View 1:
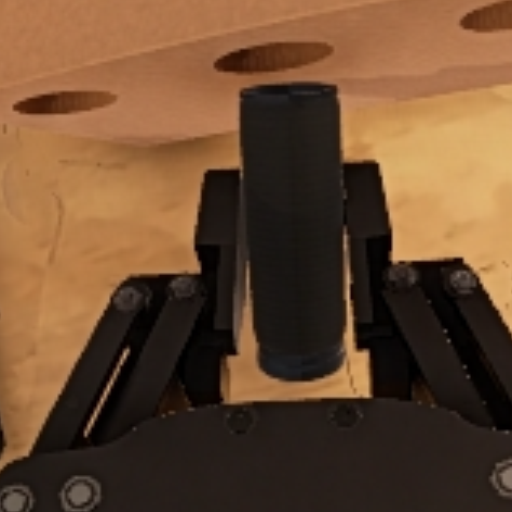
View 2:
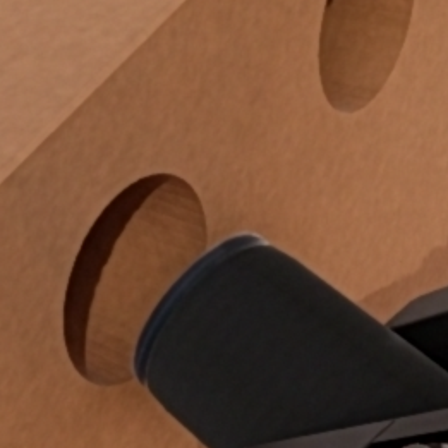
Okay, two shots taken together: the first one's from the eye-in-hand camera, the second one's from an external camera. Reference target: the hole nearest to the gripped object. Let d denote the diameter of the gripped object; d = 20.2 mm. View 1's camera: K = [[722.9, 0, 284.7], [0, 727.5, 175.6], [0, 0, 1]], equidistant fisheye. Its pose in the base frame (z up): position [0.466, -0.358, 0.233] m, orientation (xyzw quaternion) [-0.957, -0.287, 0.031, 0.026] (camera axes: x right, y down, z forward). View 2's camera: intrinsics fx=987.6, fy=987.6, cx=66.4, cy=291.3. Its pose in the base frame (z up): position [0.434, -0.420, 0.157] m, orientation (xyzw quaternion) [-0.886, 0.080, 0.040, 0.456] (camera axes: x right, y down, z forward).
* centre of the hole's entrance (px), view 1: [273, 58]
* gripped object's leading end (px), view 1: [288, 88]
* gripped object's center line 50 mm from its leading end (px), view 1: [299, 323]
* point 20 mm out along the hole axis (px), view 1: [287, 161]
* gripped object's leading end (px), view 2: [197, 308]
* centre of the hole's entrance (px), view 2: [140, 282]
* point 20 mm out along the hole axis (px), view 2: [306, 349]
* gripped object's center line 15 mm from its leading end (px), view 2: [310, 401]
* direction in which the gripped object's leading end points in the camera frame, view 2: [-0.67, -0.59, 0.45]
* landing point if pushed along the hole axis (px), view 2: [154, 291]
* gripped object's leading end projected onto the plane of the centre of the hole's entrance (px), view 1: [284, 59]
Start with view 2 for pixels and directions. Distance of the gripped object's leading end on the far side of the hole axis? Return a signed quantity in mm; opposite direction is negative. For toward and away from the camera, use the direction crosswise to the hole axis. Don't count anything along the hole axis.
+3.2
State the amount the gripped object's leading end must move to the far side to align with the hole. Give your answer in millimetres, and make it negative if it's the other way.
-3.2
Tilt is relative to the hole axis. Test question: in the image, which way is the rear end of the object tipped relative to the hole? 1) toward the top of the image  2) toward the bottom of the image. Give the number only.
2
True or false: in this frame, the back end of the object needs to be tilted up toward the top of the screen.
True
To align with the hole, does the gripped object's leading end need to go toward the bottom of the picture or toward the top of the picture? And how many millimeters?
up, 0.3 mm
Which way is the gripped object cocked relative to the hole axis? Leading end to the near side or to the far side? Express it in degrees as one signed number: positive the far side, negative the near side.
-9
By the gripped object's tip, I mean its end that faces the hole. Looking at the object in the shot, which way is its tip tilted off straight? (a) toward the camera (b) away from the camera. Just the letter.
a
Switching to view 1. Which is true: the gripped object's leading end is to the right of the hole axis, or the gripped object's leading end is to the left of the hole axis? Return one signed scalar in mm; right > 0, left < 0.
+2.1
